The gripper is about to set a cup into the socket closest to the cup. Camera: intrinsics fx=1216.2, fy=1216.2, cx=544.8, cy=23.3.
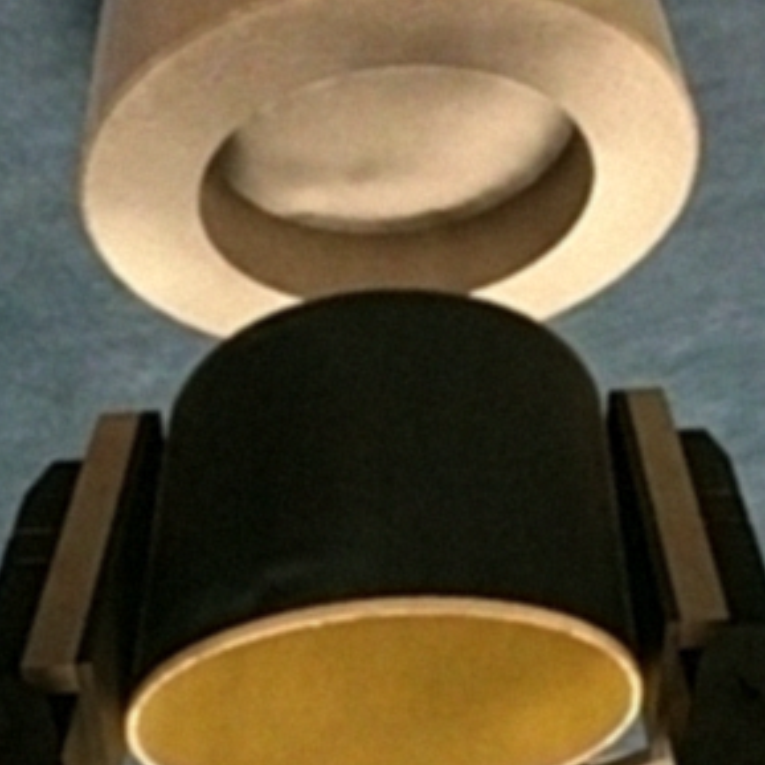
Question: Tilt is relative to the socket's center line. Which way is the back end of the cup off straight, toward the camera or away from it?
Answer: Toward the camera, by 4°.

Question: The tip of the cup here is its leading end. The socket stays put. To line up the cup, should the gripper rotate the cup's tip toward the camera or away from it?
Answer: Rotate the tip 4° toward the camera.

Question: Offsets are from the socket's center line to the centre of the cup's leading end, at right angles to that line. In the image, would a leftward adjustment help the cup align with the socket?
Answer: No

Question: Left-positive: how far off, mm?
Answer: 3.9 mm
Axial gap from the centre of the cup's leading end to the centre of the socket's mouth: 29.9 mm
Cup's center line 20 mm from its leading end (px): x=390, y=539
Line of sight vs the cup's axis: 58 degrees
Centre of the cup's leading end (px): x=390, y=397
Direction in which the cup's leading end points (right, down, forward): [-0.10, -0.65, 0.75]

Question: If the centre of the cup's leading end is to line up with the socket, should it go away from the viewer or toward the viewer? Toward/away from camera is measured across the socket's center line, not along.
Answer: Toward

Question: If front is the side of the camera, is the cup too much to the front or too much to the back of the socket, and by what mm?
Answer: Too much to the back, 4.2 mm.
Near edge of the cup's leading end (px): x=380, y=278
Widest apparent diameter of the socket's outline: 399 px
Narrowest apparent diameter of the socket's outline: 239 px
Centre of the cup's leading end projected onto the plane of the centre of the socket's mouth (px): x=377, y=219
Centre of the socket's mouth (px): x=401, y=200
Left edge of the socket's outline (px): x=199, y=220

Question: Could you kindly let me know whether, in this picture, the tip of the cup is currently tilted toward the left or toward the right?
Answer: The tip is tilted toward the right.
